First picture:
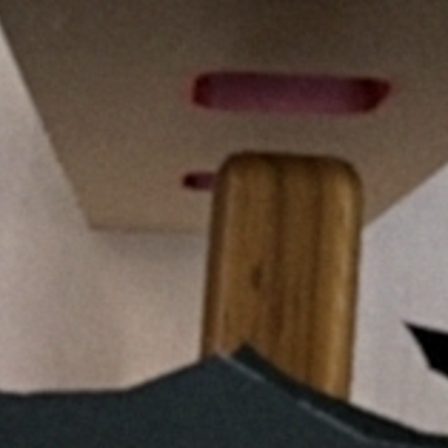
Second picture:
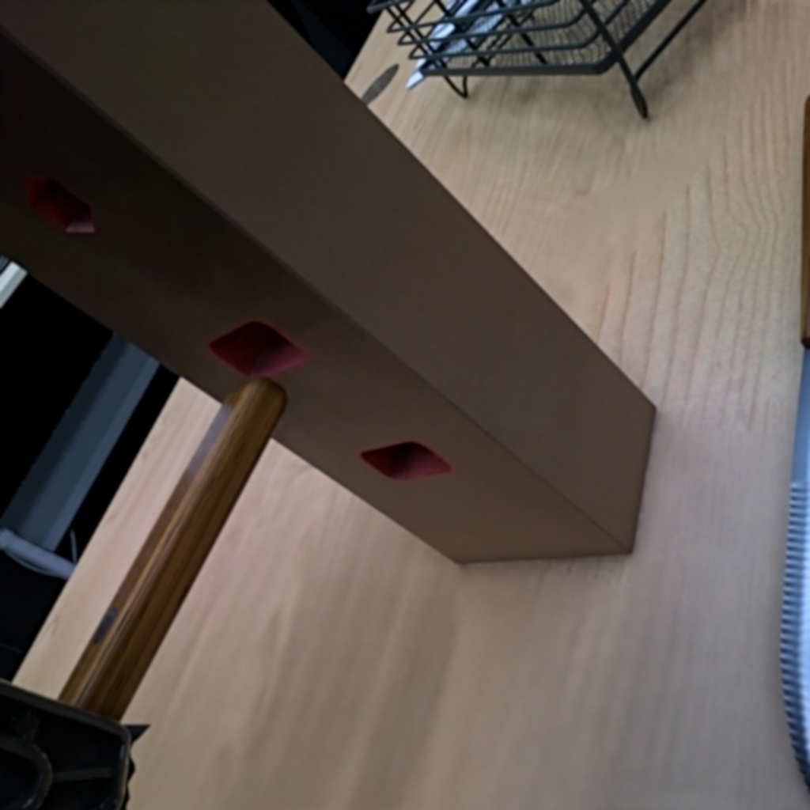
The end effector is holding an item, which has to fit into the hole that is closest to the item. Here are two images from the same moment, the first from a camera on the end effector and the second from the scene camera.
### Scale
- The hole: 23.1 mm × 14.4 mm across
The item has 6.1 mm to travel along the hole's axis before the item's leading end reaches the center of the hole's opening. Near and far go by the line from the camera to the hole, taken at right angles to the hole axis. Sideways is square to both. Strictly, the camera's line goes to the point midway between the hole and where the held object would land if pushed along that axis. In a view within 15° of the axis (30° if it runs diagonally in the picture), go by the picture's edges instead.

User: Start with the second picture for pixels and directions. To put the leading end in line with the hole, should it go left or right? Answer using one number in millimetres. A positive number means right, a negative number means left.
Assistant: -4.7
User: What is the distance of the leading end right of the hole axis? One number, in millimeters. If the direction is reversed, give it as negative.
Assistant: 4.7
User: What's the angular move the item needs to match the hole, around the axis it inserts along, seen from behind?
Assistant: 7 degrees clockwise
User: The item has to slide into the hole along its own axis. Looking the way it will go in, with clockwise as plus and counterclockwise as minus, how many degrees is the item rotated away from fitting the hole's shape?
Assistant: -7°
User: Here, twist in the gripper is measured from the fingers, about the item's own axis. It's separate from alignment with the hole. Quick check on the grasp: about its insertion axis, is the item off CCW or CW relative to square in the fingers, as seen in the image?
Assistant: CCW
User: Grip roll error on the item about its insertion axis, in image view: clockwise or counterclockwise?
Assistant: counterclockwise
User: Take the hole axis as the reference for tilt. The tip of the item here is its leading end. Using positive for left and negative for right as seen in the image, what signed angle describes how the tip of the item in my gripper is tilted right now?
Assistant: -3°
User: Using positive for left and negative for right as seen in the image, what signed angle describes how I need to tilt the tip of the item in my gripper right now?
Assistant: 3°
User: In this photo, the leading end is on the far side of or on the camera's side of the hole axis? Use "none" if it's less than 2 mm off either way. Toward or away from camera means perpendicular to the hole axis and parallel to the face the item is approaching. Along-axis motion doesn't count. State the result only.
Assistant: none
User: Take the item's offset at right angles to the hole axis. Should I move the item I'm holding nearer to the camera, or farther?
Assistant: I should move it nearer.
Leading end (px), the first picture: (290, 155)
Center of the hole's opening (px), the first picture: (290, 94)
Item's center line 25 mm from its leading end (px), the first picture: (275, 363)
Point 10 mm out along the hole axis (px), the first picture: (290, 177)
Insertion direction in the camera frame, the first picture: [0.00, -0.96, 0.27]
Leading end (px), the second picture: (264, 386)
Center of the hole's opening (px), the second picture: (256, 352)
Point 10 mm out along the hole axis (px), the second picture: (237, 389)
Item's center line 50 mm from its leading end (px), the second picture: (142, 606)
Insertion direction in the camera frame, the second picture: [0.30, -0.82, 0.49]
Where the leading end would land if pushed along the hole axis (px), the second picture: (275, 363)
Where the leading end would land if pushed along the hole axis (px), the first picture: (290, 107)
